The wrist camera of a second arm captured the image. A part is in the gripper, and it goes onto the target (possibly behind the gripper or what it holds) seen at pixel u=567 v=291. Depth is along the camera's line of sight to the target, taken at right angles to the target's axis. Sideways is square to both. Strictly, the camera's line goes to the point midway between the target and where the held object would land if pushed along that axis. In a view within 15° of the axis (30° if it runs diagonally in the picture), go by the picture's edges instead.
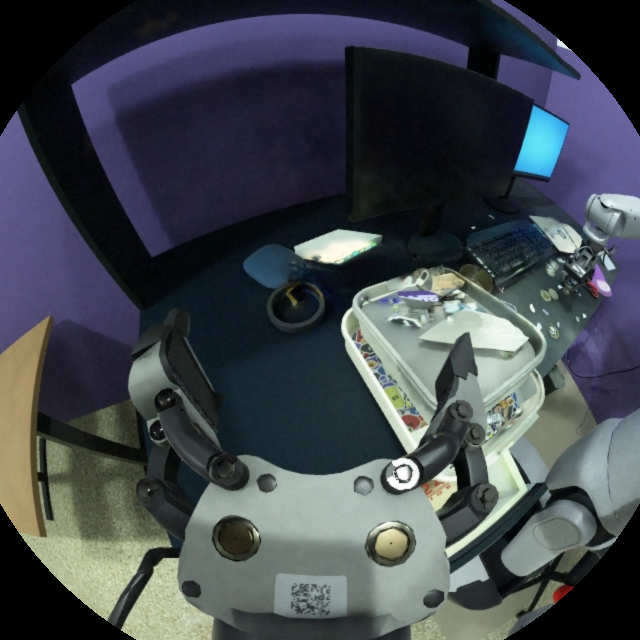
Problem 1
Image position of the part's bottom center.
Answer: (569, 287)
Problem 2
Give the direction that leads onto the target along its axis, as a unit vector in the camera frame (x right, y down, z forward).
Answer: [0.05, 0.56, 0.83]
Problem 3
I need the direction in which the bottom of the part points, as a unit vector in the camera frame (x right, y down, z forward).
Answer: [0.13, 0.65, 0.75]
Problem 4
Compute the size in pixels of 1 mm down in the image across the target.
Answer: 0.3
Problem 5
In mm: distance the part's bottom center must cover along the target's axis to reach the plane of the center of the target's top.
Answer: Can't tell exactly at this size: roughly 0 to 42 mm. A closer look would help.
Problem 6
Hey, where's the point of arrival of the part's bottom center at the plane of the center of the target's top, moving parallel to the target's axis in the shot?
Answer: (568, 288)
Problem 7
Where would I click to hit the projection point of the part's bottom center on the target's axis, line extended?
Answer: (568, 289)
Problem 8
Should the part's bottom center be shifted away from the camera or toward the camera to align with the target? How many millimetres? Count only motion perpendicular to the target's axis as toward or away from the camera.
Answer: Unclear from this view: probably between 45.0 mm toward and 15.0 mm toward. I'd look again from closer, or from another side.
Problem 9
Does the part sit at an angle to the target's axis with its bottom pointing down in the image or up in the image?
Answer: Down
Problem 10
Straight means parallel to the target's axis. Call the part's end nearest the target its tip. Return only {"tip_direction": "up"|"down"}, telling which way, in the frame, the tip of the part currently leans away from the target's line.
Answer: {"tip_direction": "down"}
